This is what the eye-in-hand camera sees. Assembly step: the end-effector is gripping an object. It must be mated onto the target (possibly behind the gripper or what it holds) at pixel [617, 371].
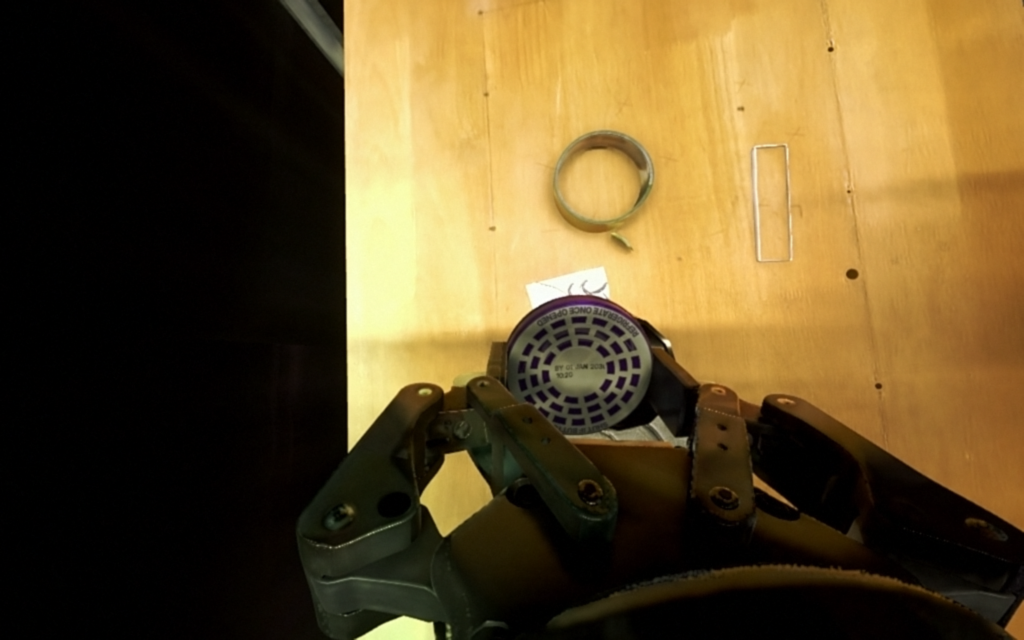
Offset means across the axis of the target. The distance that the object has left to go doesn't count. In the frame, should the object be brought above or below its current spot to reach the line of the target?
Below

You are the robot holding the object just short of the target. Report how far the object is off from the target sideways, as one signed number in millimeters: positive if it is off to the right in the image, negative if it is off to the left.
-22.0 mm

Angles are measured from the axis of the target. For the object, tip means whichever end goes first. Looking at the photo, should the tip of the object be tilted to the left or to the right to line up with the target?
To the right.

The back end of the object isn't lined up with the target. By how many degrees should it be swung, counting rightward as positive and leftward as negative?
-7°

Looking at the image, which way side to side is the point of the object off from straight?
Left

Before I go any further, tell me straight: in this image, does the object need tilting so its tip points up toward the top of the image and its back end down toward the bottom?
No

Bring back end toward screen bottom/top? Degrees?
Toward screen top, 24°
